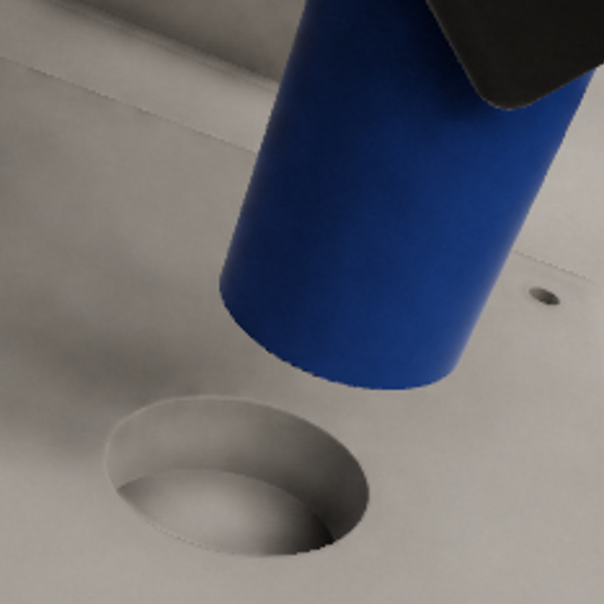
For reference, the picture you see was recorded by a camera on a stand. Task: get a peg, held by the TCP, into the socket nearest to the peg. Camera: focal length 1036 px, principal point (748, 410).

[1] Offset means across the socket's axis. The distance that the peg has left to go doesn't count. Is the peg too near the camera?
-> No
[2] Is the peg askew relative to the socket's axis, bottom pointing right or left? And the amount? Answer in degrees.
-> Left, 1°
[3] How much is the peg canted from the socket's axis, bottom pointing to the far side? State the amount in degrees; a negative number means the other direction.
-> 3
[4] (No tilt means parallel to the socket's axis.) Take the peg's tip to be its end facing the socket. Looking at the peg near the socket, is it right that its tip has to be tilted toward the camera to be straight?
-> Yes
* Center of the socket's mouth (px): (245, 469)
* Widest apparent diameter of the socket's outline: 265 px
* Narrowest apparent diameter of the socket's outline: 151 px
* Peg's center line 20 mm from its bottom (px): (448, 54)
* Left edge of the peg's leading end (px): (220, 274)
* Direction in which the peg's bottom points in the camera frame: [-0.49, 0.74, 0.46]
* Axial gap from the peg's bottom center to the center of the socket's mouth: 13.8 mm
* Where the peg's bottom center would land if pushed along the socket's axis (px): (289, 471)
